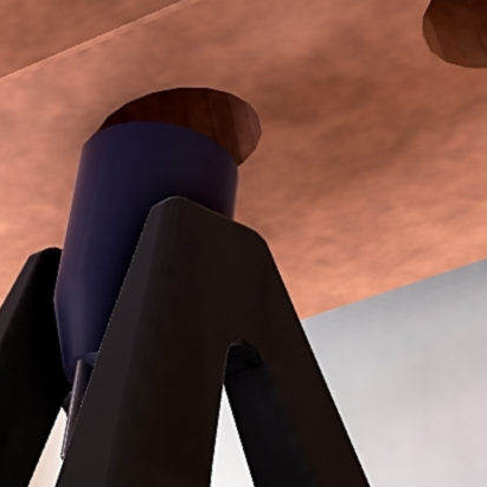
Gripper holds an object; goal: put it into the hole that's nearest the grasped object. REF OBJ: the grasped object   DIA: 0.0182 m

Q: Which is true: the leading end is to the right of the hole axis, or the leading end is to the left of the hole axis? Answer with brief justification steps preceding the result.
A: Leading end at (158, 168), hole at (177, 140)
Gap along the axis ≈ 5.2 mm
Pushed straight in, it lands at (153, 132)
Its miss has a component of 22.7 px to the left
Scale that way ≈ 8.48 px/mm
Offset = 22.7 / 8.48 = 2.7 mm
So: left
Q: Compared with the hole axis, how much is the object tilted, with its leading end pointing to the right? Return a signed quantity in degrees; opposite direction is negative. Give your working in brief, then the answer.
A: Leading end at (158, 168)
10 mm back along its center line: (147, 244)
If it were straight, that would be at (170, 243)
The difference has a component of 22.9 px to the left
At about 9.15 px/mm, that's 22.9 / 9.15 = 2.5 mm
Its back end leans asin(2.5 / 10) = 14° that way, so its leading end points to the right
So: 14
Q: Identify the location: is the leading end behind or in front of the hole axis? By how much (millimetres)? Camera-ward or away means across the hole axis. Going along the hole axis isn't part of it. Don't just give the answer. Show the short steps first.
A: Leading end at (158, 168), hole at (177, 140)
Gap along the axis ≈ 5.2 mm
Pushed straight in, it lands at (153, 132)
Its miss has a component of 12.4 px toward the viewer
Scale that way ≈ 4.97 px/mm
Offset = 12.4 / 4.97 = 2.5 mm
So: 2.5 mm in front
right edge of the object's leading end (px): (239, 172)
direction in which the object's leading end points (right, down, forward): [0.15, -0.77, 0.63]
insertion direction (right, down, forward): [-0.10, -0.75, 0.65]
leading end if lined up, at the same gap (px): (183, 177)
